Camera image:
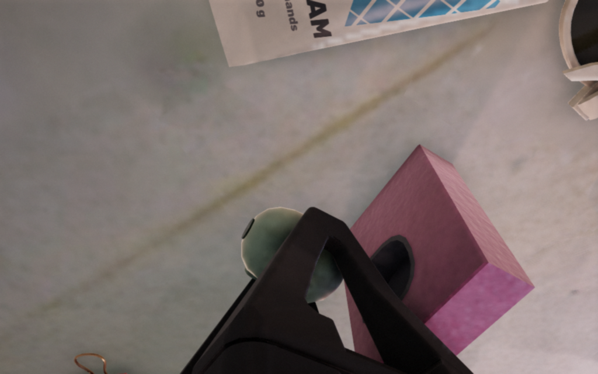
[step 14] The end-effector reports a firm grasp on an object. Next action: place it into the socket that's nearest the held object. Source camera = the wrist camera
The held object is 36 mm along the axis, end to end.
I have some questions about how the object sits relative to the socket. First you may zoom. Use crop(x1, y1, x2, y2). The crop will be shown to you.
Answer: crop(220, 104, 490, 374)
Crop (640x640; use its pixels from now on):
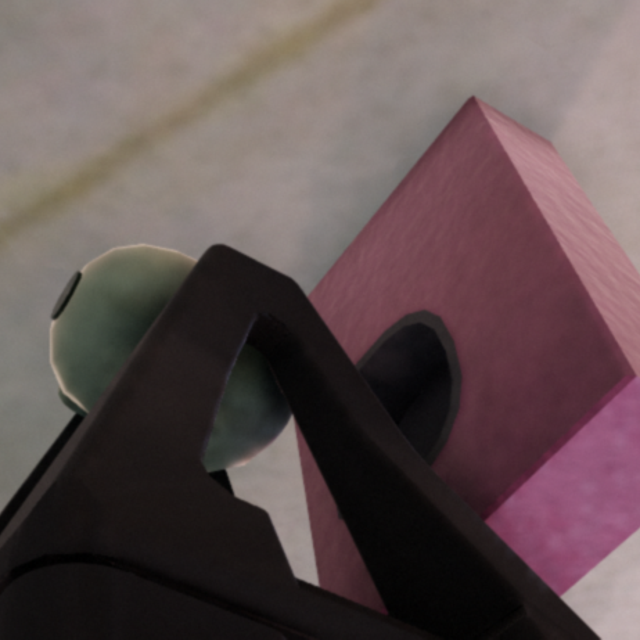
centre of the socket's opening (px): (387, 414)
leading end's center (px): (281, 417)
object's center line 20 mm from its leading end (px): (163, 350)
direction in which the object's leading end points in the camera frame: [0.85, 0.51, 0.16]
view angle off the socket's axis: 59°
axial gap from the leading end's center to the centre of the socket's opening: 0.0151 m
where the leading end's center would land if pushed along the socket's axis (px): (366, 456)
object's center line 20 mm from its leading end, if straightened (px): (162, 362)
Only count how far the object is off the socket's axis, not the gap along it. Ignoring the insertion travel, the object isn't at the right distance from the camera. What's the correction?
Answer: Bring it closer to the camera.
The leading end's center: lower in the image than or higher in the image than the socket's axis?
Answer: lower
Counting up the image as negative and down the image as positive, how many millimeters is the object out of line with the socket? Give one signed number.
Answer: +7.0 mm
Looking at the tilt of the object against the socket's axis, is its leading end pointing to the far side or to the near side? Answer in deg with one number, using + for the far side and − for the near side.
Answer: -6
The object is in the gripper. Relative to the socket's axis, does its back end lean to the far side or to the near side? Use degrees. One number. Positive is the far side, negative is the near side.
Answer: +6
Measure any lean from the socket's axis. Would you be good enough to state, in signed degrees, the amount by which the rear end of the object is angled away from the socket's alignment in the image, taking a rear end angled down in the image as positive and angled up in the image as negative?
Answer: -4°
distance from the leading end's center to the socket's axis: 0.0070 m
